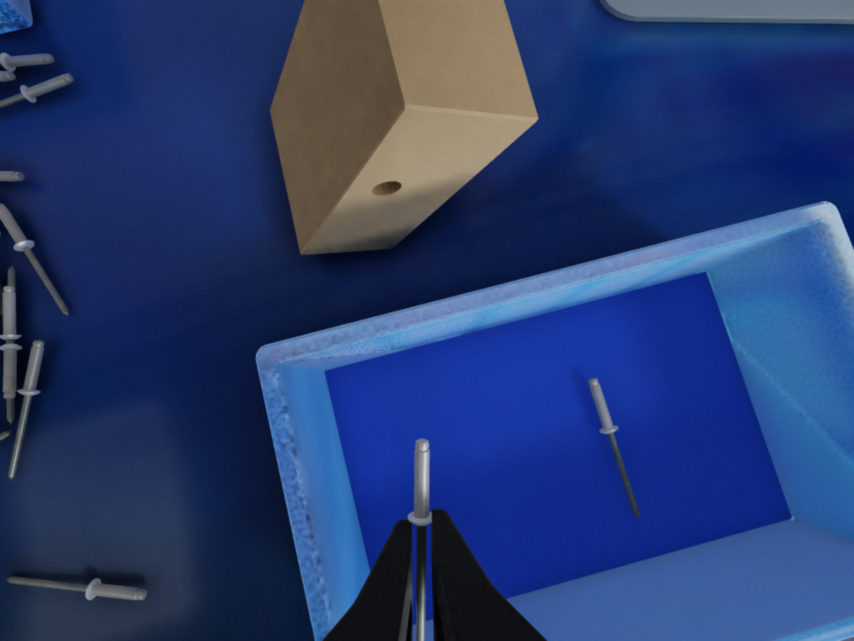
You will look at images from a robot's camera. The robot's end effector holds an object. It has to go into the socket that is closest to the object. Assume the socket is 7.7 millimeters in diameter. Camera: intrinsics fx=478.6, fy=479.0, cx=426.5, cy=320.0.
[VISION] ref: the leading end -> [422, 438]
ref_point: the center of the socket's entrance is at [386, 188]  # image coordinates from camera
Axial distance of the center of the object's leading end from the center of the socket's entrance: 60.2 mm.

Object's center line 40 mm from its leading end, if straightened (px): [468, 633]
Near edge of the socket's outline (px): [385, 182]
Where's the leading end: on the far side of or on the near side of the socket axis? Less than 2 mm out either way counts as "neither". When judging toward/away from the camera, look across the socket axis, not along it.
Near side
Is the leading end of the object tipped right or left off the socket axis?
Right
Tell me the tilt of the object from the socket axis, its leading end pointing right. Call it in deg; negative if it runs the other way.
14
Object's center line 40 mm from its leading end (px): [421, 617]
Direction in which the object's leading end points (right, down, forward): [0.01, -1.00, -0.06]
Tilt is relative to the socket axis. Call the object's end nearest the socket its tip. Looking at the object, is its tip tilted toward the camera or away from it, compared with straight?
toward
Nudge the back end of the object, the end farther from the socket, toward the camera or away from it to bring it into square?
Toward the camera
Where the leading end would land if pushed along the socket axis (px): [361, 180]
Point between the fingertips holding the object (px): [421, 537]
